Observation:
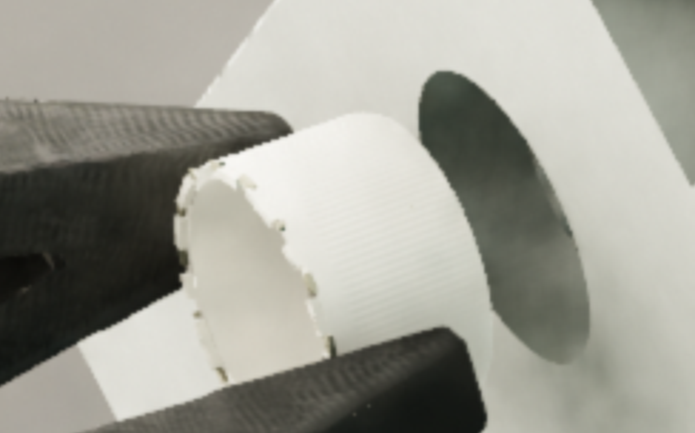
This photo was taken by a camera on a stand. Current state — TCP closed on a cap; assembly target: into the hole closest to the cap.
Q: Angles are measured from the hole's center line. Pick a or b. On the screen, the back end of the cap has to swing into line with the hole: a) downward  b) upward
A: a

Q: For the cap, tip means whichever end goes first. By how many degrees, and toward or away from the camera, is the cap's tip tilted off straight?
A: 4 degrees, away from the camera.
